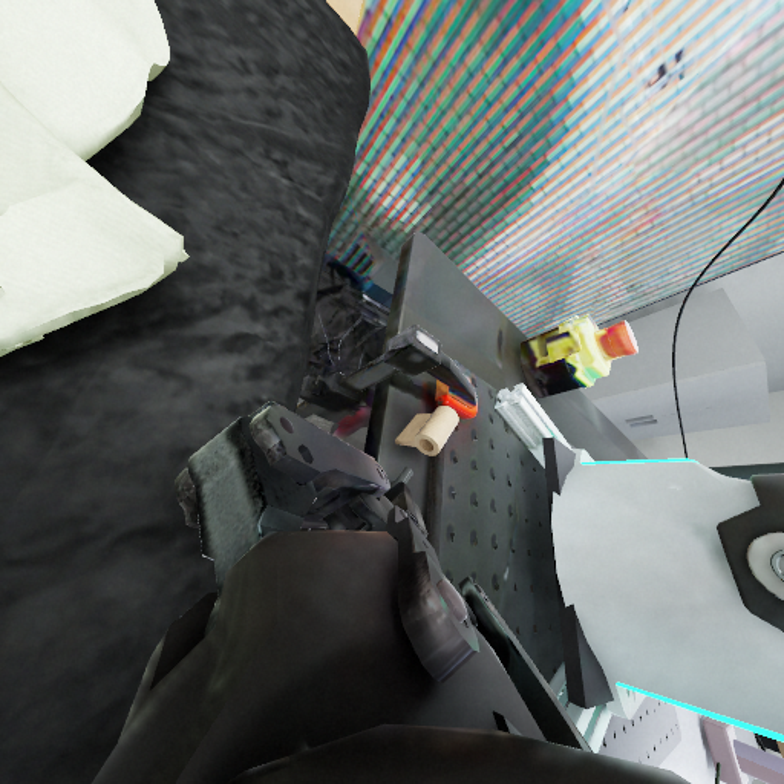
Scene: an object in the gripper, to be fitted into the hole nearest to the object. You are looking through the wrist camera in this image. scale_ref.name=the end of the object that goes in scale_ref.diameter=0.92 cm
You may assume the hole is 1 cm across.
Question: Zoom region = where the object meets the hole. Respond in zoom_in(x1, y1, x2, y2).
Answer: zoom_in(340, 390, 500, 550)
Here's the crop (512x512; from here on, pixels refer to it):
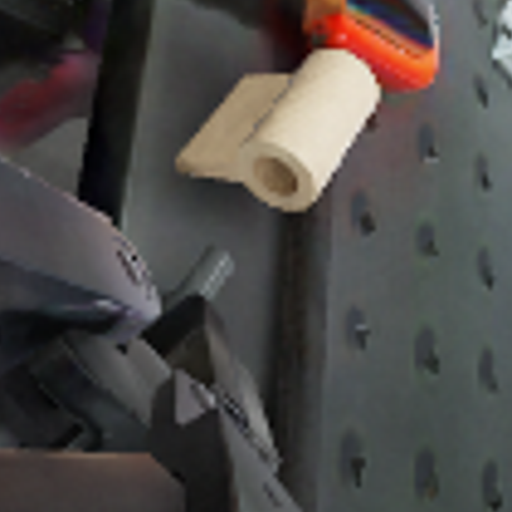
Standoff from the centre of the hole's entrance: 22.1 mm
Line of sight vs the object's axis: 73 degrees
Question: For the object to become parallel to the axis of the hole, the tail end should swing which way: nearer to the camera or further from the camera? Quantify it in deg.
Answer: Unclear from this view: probably between 26 degrees nearer and 6 degrees further. I'd look again from closer, or from another side.
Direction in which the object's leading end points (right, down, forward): [0.60, -0.66, 0.45]
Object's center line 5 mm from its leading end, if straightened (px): (207, 275)
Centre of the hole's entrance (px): (275, 175)
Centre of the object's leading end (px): (220, 255)
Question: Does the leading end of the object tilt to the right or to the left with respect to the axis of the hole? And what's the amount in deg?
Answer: Can't tell exactly from this view: probably between 17 degrees left and 15 degrees right. A closer look or another angle would help.
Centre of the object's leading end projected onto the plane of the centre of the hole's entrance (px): (275, 177)
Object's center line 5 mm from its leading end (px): (204, 278)
